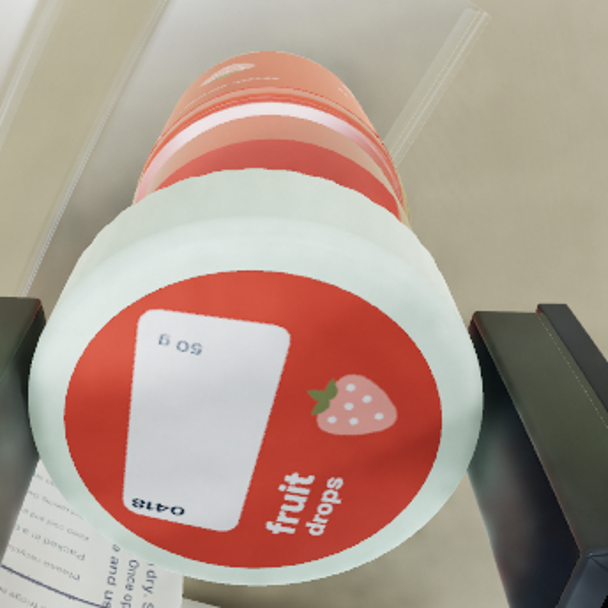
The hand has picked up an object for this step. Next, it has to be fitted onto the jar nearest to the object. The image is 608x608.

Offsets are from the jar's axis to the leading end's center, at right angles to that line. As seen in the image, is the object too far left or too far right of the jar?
Too far left
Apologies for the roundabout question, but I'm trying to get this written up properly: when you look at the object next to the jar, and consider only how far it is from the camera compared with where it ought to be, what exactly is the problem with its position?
It's too far from the camera
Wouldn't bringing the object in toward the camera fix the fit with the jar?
Yes
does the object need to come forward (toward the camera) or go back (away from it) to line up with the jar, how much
forward, 2.5 mm
